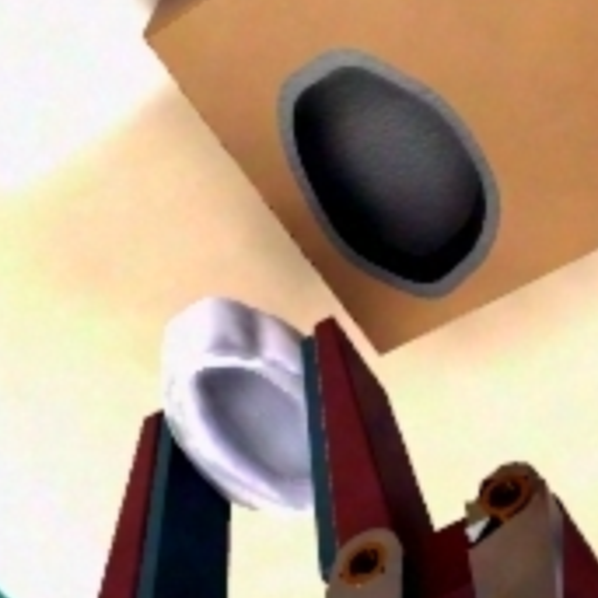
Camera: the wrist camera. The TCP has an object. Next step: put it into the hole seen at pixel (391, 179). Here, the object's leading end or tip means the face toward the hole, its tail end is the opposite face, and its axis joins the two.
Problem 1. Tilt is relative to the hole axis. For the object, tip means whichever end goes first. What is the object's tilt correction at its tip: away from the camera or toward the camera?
The tip needs 3° away from the camera.
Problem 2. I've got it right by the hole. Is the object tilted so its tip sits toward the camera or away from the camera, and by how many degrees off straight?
Tip toward the camera, 3°
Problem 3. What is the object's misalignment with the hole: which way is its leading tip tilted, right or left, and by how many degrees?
Left, 8 degrees
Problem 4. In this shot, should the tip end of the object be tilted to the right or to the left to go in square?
It should be tilted to the right.
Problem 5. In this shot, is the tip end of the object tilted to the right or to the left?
It's tilted to the left.
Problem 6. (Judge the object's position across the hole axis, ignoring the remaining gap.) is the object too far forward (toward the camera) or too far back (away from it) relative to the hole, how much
too far back, 36.8 mm
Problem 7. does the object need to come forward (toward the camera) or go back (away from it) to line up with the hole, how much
forward, 36.8 mm
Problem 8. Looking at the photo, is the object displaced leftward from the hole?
Yes
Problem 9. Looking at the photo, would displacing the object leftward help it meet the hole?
No
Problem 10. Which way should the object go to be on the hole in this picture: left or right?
right
